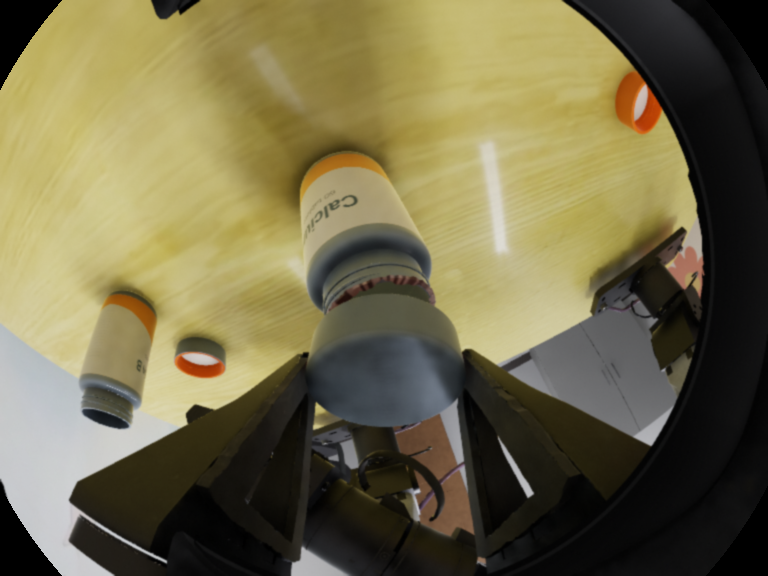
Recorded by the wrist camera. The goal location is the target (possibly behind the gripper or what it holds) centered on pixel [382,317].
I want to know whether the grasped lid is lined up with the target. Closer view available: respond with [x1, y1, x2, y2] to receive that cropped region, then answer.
[270, 220, 510, 460]
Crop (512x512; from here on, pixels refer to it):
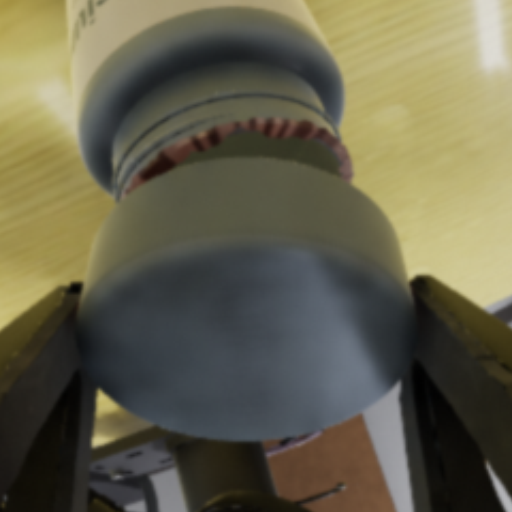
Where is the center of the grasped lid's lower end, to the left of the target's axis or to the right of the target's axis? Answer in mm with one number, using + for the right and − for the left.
-2.6
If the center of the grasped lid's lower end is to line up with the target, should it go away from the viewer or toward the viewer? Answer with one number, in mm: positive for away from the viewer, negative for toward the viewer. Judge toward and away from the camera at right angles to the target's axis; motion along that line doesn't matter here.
-4.3
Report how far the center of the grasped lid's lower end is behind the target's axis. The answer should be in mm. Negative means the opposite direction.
4.3
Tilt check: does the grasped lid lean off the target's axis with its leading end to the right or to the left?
right
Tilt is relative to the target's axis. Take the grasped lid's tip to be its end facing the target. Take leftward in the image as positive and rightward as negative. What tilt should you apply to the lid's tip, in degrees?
11°
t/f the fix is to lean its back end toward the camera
false
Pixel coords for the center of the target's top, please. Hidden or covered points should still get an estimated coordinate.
(240, 208)
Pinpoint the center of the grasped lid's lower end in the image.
(246, 282)
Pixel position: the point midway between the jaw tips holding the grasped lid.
(245, 314)
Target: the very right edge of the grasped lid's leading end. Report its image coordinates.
(401, 256)
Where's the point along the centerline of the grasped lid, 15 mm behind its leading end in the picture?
(246, 357)
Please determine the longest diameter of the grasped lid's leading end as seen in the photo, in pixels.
312 px
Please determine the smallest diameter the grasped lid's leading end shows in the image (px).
214 px
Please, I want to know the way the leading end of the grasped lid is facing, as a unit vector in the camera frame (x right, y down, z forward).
[0.00, -0.58, 0.82]
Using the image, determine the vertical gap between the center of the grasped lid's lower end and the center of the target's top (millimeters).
11.3 mm
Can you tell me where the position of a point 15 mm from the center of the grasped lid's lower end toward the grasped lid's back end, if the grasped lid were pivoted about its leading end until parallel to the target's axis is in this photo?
(270, 365)
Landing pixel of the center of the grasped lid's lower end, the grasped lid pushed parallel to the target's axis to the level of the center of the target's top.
(229, 226)
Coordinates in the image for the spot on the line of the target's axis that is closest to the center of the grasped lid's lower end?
(258, 264)
